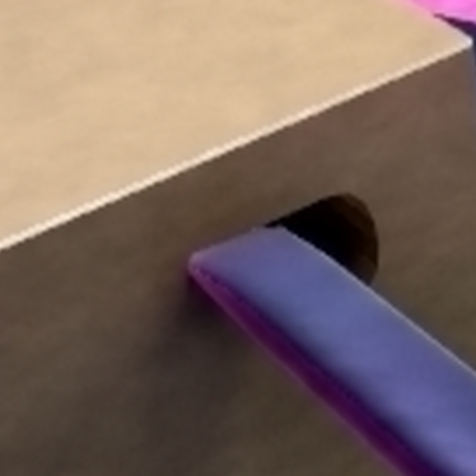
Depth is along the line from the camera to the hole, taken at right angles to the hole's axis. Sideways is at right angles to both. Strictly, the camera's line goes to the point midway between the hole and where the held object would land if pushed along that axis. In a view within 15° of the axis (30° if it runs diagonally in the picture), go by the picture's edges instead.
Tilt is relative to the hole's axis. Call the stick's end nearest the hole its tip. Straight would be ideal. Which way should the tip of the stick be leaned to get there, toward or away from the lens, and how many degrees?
Toward the lens, 11°
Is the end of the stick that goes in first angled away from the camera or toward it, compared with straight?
away
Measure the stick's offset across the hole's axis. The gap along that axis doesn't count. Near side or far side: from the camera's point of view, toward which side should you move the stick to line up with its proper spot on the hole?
Far side
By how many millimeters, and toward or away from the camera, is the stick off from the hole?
7 mm toward the camera.
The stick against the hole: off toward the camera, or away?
toward the camera
